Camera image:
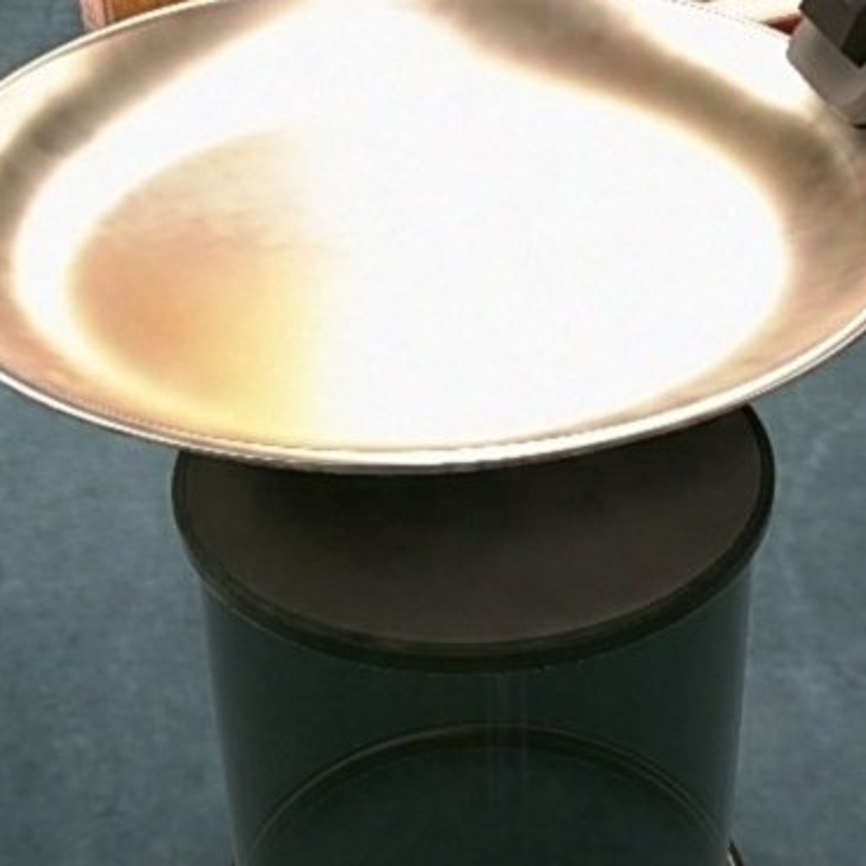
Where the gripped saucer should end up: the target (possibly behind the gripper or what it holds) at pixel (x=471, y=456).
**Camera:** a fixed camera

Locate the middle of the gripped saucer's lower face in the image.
(414,252)

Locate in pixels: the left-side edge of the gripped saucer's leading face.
(33,266)

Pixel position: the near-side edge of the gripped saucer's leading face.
(419,474)

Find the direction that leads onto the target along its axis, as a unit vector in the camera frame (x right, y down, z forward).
[0.05, 0.79, 0.61]

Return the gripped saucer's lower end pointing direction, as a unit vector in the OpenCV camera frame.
[0.04, 0.79, 0.61]

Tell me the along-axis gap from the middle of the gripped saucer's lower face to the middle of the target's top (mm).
22.5 mm

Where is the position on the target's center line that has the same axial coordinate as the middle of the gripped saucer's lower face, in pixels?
(466,318)

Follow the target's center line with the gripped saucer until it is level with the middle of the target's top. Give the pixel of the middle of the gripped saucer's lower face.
(421,386)

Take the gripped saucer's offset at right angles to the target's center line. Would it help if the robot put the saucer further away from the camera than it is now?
No

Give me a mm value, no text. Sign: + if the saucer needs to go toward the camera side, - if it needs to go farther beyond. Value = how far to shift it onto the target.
18.7

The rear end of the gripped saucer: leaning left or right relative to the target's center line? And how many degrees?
Right, 1 degree

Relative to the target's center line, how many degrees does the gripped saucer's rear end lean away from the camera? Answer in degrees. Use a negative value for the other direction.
0

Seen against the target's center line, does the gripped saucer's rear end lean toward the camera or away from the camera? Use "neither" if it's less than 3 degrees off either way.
neither

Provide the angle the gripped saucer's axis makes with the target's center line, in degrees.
1 degree
